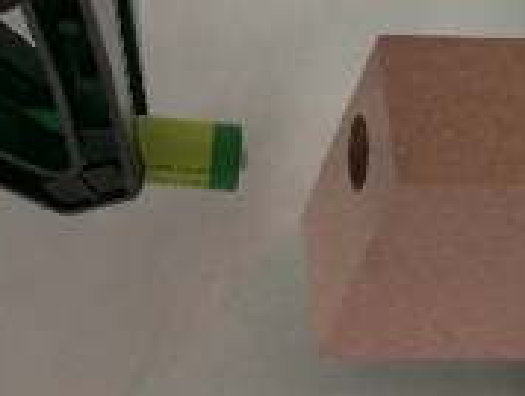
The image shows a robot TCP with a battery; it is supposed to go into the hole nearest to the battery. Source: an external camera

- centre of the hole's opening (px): [358, 153]
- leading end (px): [247, 159]
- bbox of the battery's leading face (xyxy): [243, 125, 250, 193]
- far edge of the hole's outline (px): [348, 152]
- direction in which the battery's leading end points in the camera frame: [1.00, 0.09, -0.01]
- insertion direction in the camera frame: [0.99, 0.01, 0.17]
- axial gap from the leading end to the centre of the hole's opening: 1.50 cm
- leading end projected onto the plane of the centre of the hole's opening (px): [344, 161]
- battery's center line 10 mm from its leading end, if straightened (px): [181, 158]
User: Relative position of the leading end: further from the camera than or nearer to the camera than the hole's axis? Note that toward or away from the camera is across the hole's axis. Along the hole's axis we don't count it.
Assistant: further
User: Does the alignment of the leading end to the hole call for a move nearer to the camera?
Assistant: yes
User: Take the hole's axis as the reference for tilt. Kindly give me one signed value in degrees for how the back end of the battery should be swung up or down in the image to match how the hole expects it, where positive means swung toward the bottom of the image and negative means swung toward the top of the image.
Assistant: +4°
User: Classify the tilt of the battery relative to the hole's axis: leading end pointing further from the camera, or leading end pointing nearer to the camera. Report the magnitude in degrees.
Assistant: nearer, 11°
